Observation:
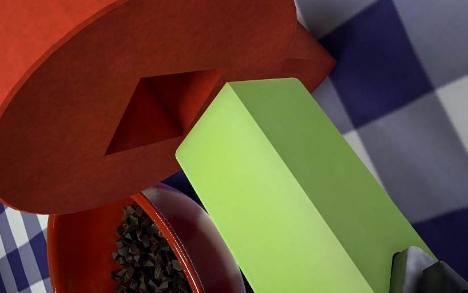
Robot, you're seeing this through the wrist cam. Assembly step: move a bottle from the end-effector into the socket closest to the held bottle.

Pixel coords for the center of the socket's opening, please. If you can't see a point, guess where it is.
x=165, y=111
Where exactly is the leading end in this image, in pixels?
x=233, y=110
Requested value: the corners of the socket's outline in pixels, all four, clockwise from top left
x=140, y=77, x=226, y=66, x=183, y=135, x=103, y=156
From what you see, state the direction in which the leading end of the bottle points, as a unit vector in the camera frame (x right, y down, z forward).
[-0.52, -0.76, 0.38]
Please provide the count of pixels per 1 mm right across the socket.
3.3
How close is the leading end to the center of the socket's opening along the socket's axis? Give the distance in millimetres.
11.9 mm
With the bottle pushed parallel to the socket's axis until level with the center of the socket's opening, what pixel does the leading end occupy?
x=212, y=83
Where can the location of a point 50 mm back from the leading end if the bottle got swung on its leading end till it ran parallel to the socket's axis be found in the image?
x=342, y=249
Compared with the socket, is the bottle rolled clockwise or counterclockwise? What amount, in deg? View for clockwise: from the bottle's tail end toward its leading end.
clockwise, 2.5 deg
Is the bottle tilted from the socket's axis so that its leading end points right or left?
right
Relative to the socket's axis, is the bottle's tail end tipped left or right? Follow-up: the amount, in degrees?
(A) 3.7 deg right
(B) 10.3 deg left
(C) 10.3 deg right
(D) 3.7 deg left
D
